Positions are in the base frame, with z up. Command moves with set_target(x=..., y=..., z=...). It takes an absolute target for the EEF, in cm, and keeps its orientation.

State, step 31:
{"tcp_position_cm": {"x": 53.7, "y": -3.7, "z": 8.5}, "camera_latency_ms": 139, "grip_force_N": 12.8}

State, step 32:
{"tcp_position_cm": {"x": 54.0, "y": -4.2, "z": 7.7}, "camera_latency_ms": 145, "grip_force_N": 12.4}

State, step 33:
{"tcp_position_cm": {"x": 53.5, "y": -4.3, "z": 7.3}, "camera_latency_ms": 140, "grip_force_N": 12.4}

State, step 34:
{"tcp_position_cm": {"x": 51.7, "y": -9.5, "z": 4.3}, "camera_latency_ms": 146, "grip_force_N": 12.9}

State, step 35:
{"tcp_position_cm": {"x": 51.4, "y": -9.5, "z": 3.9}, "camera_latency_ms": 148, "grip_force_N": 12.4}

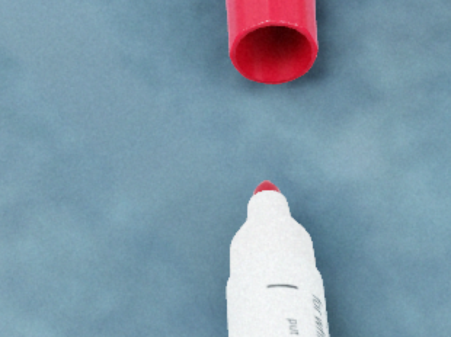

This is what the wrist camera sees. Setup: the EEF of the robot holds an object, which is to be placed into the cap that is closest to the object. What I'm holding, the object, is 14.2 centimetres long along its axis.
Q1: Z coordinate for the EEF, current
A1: 3.9
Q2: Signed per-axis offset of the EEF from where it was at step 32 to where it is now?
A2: {"x": -2.6, "y": -5.3, "z": -3.8}
